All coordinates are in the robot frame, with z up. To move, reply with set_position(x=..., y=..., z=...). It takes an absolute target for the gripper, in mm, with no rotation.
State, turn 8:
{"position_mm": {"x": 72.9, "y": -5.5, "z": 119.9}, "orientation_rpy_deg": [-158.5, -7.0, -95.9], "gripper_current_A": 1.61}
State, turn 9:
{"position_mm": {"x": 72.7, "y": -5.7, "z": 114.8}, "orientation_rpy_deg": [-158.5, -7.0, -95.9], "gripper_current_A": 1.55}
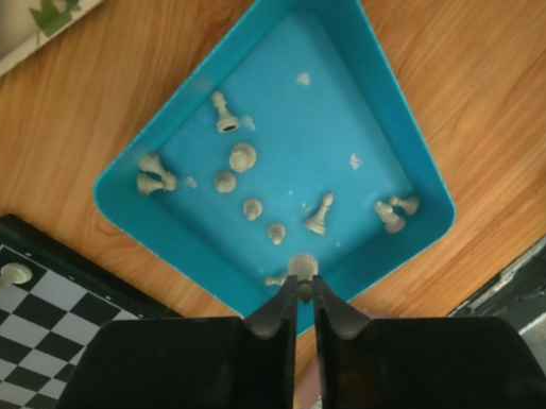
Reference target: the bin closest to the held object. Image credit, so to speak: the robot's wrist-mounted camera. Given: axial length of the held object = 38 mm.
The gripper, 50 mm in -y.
set_position(x=72.7, y=-55.7, z=114.8)

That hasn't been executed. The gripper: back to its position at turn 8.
set_position(x=72.9, y=-5.5, z=119.9)

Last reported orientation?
[-158.5, -7.0, -95.9]
